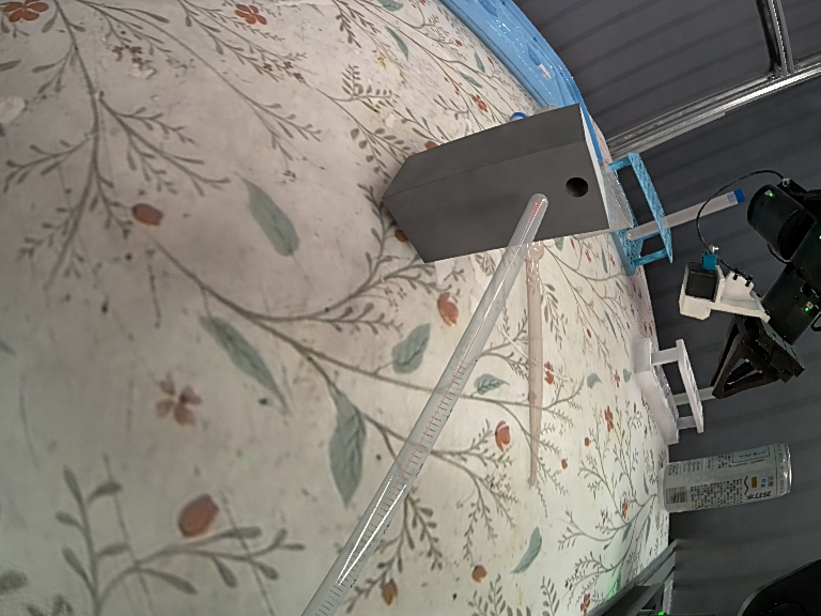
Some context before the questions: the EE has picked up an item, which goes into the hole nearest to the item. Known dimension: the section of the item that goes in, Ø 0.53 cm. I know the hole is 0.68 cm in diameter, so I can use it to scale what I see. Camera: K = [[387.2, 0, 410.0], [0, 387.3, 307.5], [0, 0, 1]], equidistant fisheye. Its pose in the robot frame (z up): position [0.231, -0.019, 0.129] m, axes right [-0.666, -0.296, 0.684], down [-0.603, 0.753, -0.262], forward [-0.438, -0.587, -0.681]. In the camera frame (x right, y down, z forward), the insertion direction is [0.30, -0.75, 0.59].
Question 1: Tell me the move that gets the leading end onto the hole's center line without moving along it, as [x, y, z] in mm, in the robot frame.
[-3.7, 0.0, 9.8]

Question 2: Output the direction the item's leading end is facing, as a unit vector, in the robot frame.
[-0.03, -0.97, 0.25]
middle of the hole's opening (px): (576, 187)
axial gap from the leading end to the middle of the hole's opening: 3.3 mm

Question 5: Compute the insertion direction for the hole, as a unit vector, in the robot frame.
[0.00, -1.00, 0.00]

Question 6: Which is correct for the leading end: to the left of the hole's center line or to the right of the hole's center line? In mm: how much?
left, 10.3 mm

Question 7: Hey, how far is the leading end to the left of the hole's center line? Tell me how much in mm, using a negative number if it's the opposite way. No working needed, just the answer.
10.3
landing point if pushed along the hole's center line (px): (541, 191)

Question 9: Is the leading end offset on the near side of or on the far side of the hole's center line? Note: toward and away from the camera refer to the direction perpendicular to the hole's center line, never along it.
far side
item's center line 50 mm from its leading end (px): (472, 342)
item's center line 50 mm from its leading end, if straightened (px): (524, 339)

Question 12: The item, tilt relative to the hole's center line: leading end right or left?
right
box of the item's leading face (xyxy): [533, 190, 549, 203]

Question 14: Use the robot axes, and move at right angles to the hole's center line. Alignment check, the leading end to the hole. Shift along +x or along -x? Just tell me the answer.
-x
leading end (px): (541, 197)
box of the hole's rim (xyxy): [565, 177, 588, 197]
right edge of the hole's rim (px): (588, 188)

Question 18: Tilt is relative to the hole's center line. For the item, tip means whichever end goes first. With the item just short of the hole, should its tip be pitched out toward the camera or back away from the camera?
Back away from the camera

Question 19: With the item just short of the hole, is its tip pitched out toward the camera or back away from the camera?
Out toward the camera
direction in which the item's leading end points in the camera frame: [0.48, -0.78, 0.41]
